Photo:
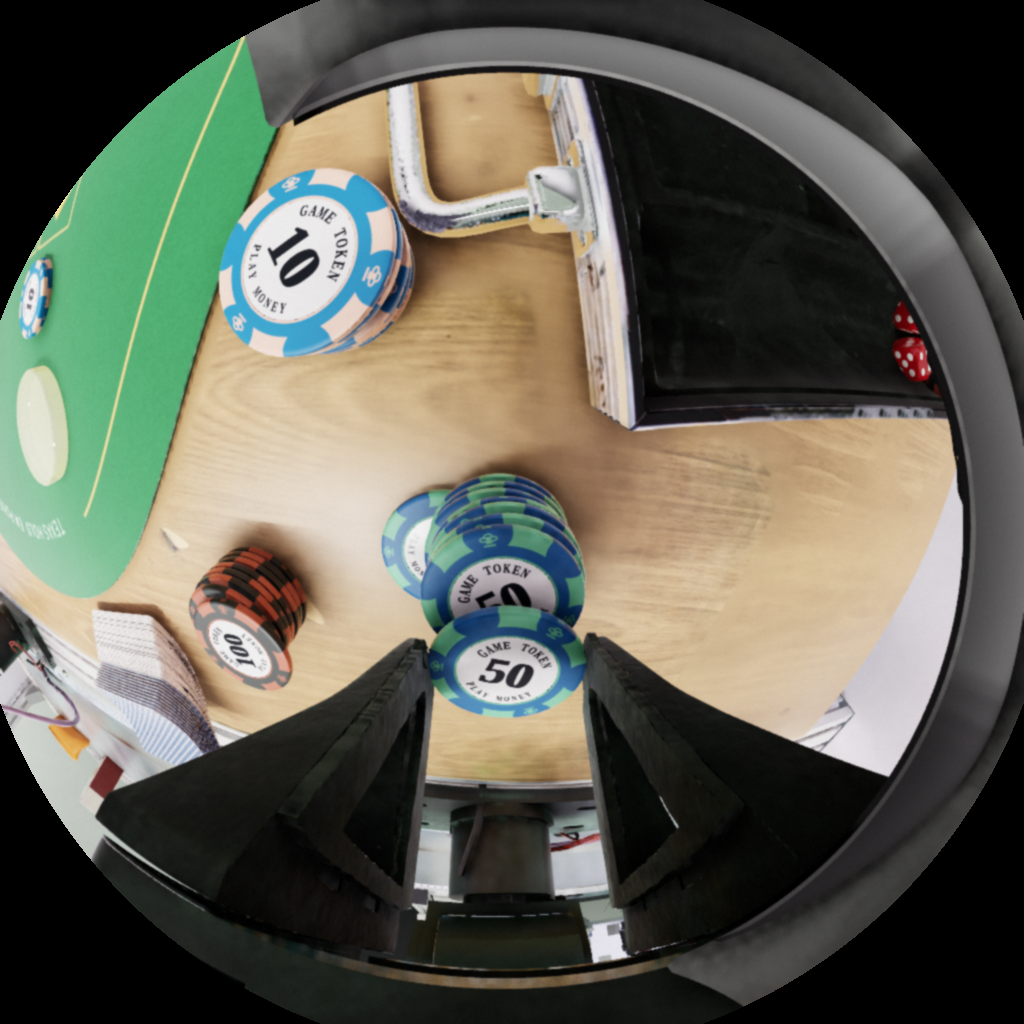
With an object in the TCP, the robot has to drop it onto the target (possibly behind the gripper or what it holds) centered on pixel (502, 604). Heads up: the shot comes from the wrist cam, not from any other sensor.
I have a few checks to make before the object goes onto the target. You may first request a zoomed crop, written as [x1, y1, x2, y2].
[330, 450, 660, 780]
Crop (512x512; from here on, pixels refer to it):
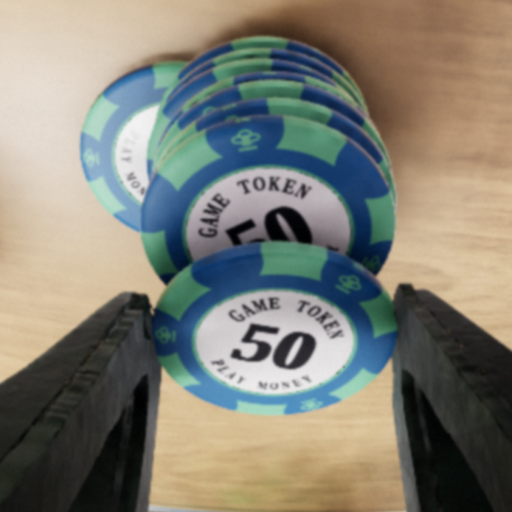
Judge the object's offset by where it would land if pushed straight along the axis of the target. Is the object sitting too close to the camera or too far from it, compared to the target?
Too far
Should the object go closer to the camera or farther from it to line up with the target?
Closer
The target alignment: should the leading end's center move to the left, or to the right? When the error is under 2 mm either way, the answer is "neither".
neither
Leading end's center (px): (274, 333)
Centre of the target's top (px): (268, 239)
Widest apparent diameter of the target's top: 259 px
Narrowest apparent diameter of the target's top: 203 px
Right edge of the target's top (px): (397, 233)
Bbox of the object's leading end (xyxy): [153, 238, 394, 403]
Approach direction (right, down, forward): [-0.04, -0.41, 0.91]
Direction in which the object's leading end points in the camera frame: [-0.03, -0.40, 0.92]
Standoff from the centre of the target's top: 4.3 mm
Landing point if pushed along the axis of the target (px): (273, 314)
